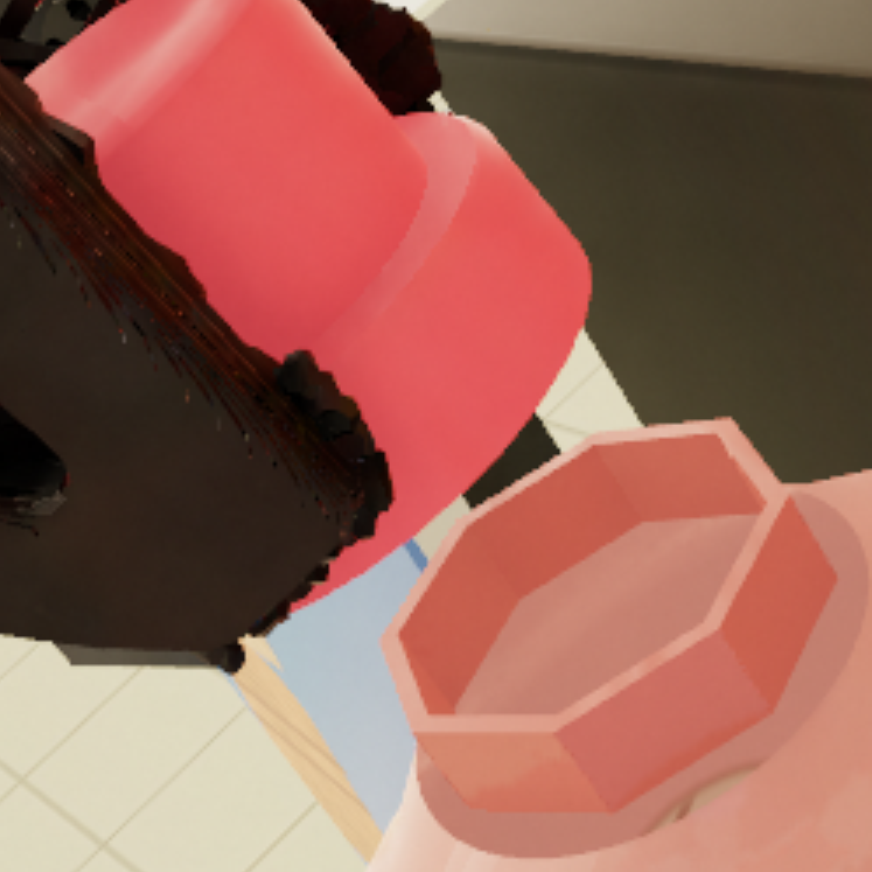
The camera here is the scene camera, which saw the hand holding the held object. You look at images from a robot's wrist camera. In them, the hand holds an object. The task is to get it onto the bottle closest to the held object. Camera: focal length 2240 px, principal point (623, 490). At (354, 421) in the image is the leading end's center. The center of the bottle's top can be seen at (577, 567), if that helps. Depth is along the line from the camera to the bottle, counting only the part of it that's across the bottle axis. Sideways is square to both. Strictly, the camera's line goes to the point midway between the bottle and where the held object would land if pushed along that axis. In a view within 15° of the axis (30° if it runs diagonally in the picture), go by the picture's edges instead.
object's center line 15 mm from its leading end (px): (201, 248)
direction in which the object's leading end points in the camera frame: [0.55, 0.68, 0.48]
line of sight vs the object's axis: 67 degrees

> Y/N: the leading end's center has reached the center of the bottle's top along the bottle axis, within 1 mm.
no
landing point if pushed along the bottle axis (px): (479, 599)

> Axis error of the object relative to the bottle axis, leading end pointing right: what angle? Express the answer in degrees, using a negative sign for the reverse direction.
6

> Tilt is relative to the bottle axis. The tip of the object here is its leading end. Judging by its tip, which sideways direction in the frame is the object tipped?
Right

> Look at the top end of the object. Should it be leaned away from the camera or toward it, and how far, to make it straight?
Toward the camera, 3 degrees

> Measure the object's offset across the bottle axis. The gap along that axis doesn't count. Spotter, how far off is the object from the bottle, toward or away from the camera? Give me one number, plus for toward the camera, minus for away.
-3.6 mm
